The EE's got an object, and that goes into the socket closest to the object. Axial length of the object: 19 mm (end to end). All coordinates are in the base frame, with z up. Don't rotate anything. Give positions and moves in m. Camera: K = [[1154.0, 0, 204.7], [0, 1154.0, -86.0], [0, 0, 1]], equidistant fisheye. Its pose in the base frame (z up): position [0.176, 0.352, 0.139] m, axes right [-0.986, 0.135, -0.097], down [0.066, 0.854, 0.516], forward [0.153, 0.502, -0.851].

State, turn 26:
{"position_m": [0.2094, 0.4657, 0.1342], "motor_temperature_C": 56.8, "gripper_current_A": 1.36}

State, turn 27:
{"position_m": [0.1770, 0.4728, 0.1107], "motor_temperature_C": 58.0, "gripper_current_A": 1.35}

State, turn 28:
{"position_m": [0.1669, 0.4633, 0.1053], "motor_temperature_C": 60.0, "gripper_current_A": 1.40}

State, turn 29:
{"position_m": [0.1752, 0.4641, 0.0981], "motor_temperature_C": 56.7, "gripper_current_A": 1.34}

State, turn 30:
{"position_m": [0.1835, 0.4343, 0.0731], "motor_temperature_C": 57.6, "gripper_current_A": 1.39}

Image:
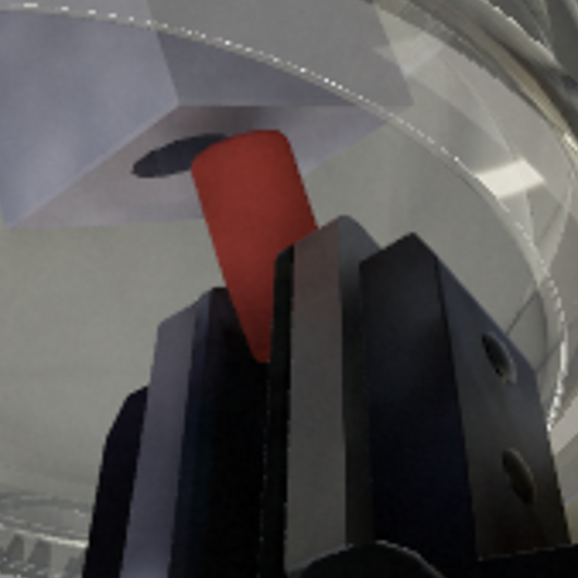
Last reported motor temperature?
57.6 C
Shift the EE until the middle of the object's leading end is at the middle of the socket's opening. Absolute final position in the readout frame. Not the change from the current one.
[0.1895, 0.4379, 0.0700]
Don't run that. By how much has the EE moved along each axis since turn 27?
[0.0065, -0.0385, -0.0376]
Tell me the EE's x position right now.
0.1835
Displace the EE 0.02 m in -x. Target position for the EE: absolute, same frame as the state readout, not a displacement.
[0.1635, 0.4343, 0.0731]
